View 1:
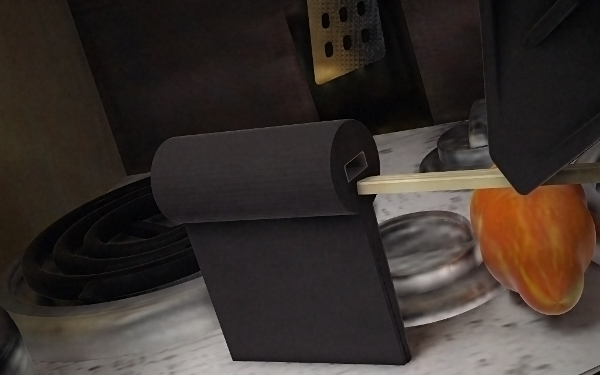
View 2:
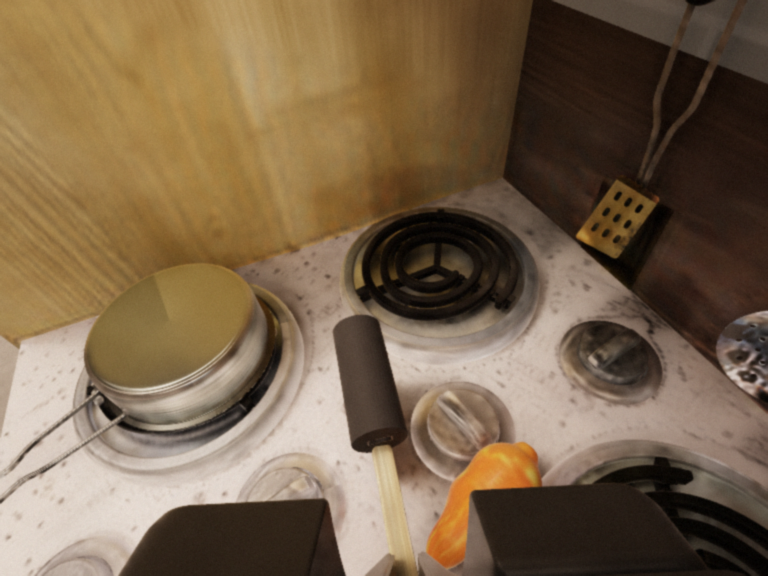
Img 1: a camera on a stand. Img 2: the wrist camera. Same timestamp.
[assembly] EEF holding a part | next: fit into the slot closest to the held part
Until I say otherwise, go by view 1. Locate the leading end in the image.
(363, 185)
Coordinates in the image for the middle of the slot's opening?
(355, 166)
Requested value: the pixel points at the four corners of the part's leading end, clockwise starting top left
(354, 183), (371, 175), (373, 187), (356, 194)
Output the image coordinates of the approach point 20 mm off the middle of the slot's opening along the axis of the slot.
(429, 160)
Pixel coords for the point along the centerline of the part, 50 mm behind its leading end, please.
(556, 174)
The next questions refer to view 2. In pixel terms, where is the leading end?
(381, 447)
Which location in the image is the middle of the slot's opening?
(380, 440)
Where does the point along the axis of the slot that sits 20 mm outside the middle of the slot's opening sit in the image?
(391, 493)
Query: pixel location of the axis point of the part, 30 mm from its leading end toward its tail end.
(397, 529)
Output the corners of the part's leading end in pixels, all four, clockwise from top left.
(371, 447), (391, 444), (390, 447), (371, 449)
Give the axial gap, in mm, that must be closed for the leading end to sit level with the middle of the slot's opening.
1 mm
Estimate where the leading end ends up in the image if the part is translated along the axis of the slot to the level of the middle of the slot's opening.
(380, 445)
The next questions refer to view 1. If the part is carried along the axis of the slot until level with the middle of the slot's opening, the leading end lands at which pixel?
(361, 185)
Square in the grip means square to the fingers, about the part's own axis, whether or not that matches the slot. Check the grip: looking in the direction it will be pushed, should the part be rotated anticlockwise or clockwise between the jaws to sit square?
It should be rotated anticlockwise between the jaws.
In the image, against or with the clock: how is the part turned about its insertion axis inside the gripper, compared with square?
with the clock
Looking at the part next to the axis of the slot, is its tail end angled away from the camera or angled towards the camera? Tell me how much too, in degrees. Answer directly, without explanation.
Towards, 1°
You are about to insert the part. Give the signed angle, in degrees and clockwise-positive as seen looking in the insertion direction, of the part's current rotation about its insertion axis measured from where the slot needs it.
+10°
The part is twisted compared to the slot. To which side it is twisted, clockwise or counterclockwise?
Clockwise
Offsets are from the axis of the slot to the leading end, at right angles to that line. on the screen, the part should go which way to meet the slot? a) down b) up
b
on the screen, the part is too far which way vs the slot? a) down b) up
a
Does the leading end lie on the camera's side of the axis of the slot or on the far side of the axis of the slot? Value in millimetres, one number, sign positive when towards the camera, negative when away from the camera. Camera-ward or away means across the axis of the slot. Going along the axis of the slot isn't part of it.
-2
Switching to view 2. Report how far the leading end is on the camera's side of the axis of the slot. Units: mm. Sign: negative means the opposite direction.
-5
